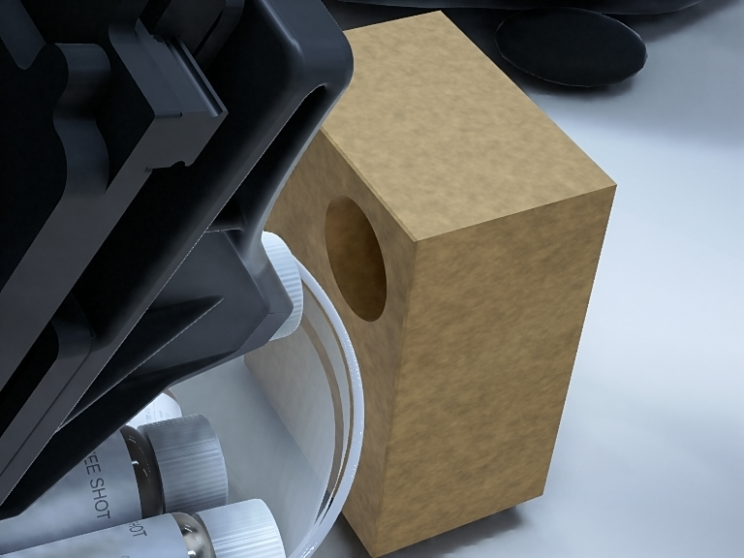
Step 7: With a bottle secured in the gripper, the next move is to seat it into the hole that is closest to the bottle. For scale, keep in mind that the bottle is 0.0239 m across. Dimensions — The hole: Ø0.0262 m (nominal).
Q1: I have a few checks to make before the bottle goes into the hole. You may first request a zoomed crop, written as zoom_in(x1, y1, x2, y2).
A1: zoom_in(210, 130, 430, 350)
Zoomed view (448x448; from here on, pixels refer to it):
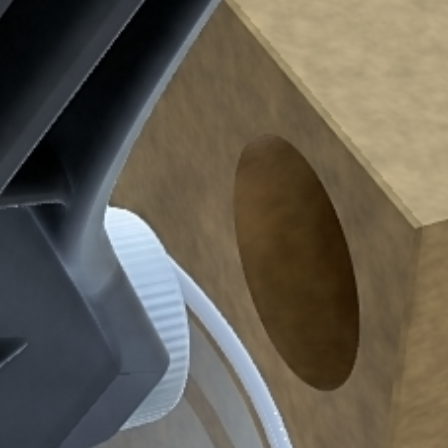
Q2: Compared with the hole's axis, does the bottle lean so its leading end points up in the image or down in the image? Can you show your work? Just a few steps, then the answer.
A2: Leading end at [137, 312]
10 mm back along its center line: [46, 333]
If it were straight, that would be at [42, 339]
The difference has a component of 4.9 px up in the image
At about 10.54 px/mm, that's 4.9 / 10.54 = 0.5 mm
Its back end leans asin(0.5 / 10) = 3° that way, so its leading end points down in the image
Answer: down
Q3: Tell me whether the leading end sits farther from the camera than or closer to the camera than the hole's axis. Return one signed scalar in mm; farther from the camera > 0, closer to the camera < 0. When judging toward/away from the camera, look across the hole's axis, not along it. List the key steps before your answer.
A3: Leading end at [137, 312], hole at [294, 262]
Gap along the axis ≈ 16.6 mm
Pushed straight in, it lands at [289, 269]
Its miss has a component of 6.8 px farther from the camera
Scale that way ≈ 4.09 px/mm
Offset = 6.8 / 4.09 = 1.7 mm
Answer: 1.7
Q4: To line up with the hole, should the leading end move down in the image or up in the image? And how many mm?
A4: 0.5 mm up
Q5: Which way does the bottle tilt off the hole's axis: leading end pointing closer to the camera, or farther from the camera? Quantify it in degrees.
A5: 7° farther
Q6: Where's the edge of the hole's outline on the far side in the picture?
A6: [244, 277]
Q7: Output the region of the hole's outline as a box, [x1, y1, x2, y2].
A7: [233, 133, 359, 391]
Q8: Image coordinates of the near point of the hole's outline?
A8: [348, 247]
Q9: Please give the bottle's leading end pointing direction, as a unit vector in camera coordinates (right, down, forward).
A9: [0.83, -0.20, 0.51]
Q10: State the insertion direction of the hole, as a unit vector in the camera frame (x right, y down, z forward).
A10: [0.88, -0.25, 0.41]
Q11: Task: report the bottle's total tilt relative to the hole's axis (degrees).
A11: 7
